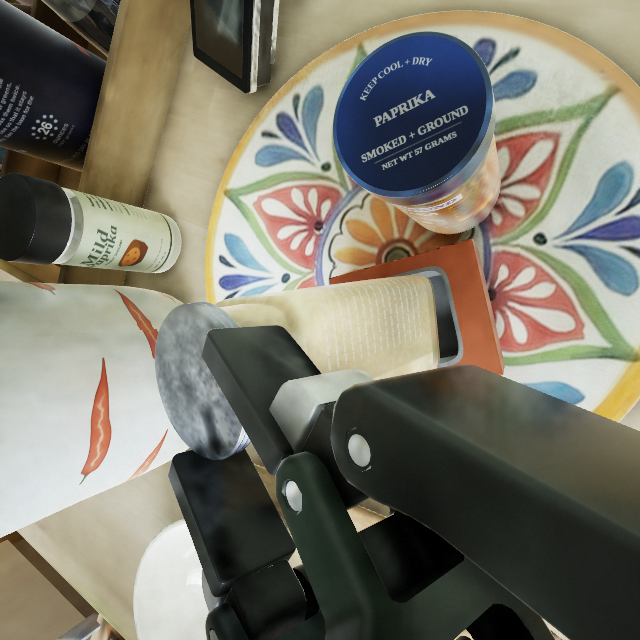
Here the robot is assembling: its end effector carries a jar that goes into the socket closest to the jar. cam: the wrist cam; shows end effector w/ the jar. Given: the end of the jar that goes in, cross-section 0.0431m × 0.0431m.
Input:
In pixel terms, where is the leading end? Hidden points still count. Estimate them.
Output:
(394, 324)
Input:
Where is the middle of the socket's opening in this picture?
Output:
(405, 322)
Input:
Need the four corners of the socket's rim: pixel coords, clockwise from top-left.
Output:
(354, 289), (441, 266), (462, 360), (372, 374)
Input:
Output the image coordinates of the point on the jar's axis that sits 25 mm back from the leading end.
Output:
(362, 333)
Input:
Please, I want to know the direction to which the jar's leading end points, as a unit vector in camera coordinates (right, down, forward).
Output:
[0.65, -0.14, 0.75]
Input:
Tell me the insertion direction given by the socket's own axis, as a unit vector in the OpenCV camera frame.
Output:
[0.42, -0.03, 0.91]
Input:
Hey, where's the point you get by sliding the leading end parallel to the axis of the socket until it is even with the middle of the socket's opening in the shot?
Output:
(404, 323)
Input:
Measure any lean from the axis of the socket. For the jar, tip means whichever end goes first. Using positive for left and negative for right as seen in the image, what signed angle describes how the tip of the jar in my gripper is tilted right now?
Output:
-16°
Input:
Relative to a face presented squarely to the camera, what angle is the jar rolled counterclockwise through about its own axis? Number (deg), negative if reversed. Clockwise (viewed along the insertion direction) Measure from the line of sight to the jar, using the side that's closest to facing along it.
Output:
-13
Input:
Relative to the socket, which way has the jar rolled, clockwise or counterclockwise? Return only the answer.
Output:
Clockwise
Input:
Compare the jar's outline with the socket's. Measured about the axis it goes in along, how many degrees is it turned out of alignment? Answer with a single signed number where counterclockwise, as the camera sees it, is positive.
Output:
-9 degrees
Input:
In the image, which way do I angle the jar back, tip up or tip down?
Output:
Tip down
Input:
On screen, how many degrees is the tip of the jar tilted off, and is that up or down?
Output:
7°, up
